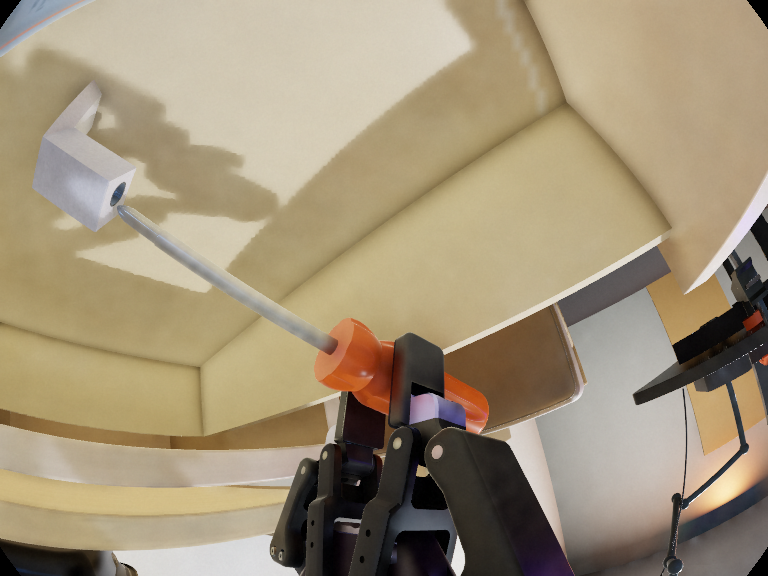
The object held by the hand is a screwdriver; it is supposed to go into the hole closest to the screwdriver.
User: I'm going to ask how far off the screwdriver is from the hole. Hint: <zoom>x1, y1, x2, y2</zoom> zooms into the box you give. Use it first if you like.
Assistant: <zoom>90, 160, 210, 280</zoom>
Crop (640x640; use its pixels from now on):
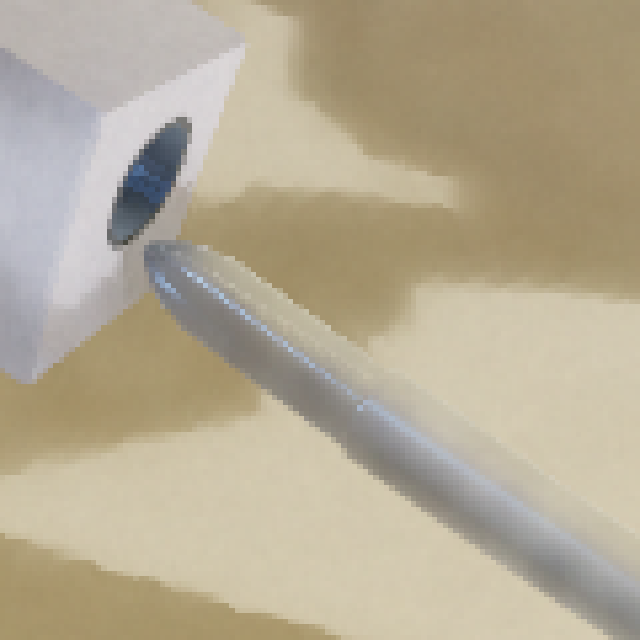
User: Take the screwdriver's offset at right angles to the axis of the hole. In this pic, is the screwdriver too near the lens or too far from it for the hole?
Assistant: Too far
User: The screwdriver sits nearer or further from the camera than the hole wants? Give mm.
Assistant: Further, 2 mm.
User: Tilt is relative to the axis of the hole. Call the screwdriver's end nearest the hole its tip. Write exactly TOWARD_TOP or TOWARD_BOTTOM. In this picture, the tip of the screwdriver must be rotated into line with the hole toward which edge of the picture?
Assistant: TOWARD_BOTTOM
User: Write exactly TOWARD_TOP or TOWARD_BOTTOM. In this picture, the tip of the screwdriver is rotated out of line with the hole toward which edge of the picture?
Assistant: TOWARD_TOP
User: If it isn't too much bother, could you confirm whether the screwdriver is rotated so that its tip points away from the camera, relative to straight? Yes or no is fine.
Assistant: Yes
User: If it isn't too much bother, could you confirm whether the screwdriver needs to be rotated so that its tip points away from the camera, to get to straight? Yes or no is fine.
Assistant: No
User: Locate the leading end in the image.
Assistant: [147, 248]
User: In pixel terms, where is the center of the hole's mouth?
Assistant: [149, 182]
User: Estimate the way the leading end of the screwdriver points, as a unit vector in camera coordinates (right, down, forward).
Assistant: [-0.76, -0.52, -0.39]
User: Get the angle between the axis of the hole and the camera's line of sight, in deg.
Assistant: 68°
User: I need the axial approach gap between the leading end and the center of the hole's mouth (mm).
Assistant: 2 mm
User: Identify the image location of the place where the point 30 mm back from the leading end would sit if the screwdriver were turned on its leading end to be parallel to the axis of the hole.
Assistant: [485, 456]
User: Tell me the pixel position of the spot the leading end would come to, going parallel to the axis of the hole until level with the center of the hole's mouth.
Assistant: [128, 236]
